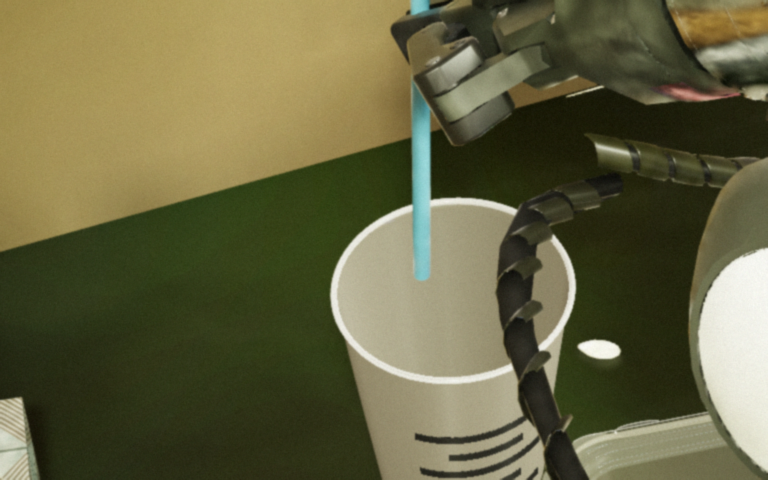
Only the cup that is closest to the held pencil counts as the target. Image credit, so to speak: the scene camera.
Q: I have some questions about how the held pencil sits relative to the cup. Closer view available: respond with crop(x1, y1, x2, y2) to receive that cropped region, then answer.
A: crop(160, 30, 610, 480)
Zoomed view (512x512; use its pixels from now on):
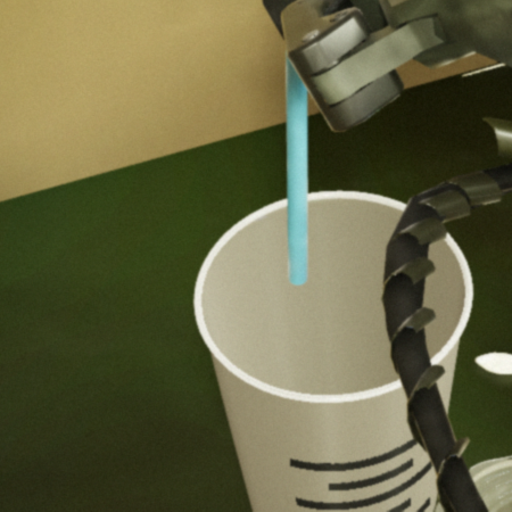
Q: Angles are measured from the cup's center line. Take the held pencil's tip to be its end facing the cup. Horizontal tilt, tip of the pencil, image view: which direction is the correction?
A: Right
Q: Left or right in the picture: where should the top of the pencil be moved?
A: Left
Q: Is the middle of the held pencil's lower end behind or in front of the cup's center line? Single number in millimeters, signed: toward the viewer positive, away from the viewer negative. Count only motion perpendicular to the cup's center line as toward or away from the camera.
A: 16.3
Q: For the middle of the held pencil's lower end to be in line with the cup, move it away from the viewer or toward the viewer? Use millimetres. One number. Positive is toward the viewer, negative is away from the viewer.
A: -16.3
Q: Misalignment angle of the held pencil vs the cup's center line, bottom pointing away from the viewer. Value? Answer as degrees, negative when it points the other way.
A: 1
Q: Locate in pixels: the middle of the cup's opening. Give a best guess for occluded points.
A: [332, 291]
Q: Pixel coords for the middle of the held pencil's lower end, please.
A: [297, 279]
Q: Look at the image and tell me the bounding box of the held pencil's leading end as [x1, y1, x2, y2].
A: [287, 271, 307, 286]
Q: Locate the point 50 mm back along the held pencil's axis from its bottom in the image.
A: [297, 180]
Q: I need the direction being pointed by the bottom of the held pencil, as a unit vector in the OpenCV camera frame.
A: [0.01, 0.66, 0.75]
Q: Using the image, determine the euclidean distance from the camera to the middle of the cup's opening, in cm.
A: 101.8 cm
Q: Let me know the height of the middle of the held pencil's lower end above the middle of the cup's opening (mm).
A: 26.2 mm
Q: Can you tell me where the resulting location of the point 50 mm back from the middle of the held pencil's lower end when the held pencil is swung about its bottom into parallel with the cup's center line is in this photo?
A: [290, 178]
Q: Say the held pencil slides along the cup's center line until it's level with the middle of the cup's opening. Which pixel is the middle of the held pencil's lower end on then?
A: [301, 329]
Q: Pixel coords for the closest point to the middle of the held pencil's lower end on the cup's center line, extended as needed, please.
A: [329, 241]
